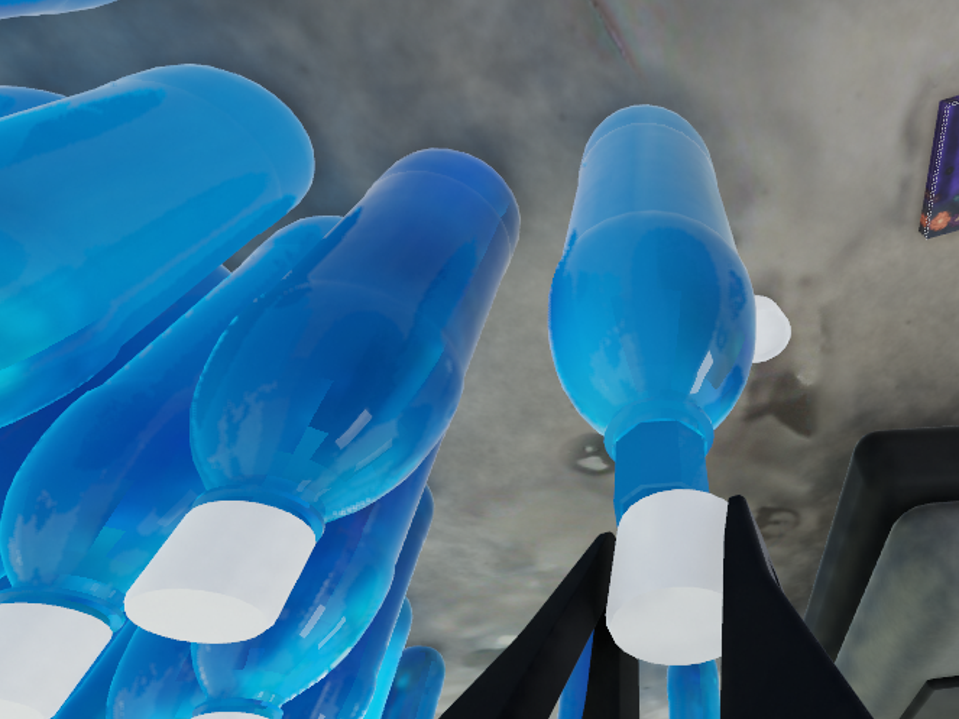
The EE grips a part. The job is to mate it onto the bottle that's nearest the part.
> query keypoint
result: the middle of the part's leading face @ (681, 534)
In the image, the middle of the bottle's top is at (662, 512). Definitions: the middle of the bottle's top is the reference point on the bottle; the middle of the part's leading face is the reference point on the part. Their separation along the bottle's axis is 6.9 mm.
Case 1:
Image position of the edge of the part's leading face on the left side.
(617, 536)
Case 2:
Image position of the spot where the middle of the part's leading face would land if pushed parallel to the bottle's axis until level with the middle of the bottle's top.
(679, 510)
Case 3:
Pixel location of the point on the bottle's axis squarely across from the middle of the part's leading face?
(664, 536)
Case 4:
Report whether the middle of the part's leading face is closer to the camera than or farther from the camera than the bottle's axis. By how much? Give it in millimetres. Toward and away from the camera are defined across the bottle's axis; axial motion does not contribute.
0.4 mm closer
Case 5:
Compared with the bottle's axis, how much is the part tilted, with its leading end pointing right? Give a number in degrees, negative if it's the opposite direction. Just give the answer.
4.2
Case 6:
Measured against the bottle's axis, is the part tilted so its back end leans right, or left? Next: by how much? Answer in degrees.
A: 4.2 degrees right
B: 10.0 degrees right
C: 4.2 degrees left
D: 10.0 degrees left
C
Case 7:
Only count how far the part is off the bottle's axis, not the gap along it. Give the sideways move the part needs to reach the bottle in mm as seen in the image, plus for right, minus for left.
-4.3 mm
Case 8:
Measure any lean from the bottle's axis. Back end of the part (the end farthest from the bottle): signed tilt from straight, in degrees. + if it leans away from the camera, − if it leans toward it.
-6.7°
